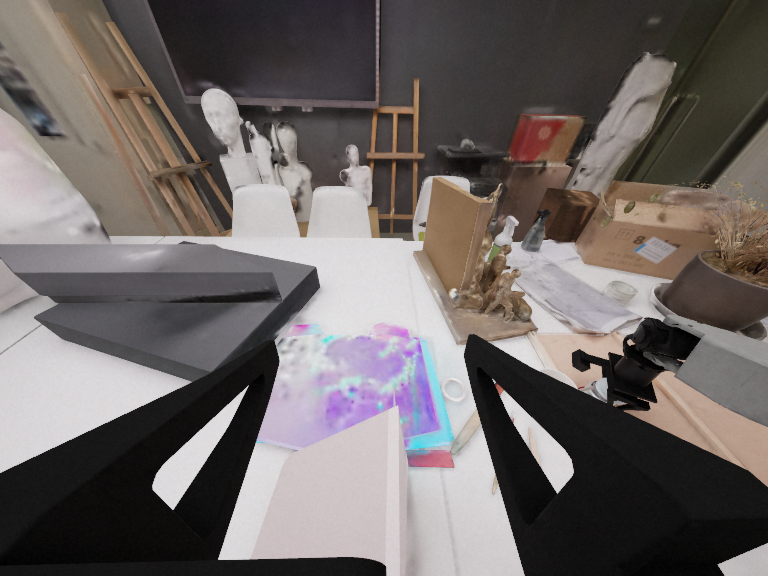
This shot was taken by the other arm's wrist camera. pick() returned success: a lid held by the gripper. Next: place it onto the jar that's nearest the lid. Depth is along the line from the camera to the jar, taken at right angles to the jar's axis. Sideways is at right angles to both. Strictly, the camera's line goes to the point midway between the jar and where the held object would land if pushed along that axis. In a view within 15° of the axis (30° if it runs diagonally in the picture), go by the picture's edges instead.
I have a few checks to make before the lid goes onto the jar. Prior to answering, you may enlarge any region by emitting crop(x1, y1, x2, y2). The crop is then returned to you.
crop(550, 330, 650, 430)
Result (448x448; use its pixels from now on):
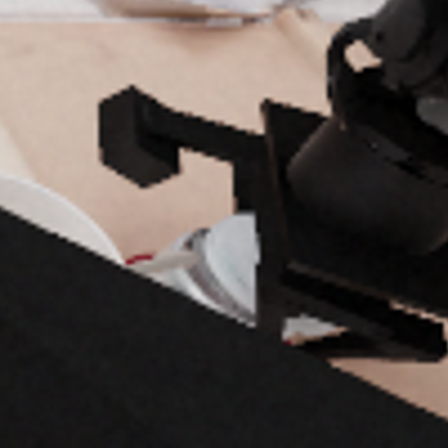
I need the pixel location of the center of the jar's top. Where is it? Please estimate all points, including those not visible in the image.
(247,272)
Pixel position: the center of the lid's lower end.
(271,276)
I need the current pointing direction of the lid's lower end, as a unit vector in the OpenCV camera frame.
[-0.01, 0.75, 0.66]
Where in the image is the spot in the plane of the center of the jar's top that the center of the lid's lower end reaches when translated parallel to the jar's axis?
(265,280)
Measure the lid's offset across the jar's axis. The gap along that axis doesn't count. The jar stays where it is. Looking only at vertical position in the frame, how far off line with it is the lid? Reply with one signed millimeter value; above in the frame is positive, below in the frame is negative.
-7.0 mm
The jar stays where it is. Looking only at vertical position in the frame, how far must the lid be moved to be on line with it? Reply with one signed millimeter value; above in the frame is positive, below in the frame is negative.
+7.0 mm
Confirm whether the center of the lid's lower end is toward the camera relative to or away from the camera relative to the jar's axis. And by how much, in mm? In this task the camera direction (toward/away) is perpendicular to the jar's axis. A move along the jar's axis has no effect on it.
Unclear from this view: probably between 4.0 mm toward and 10.0 mm away. I'd look again from closer, or from another side.
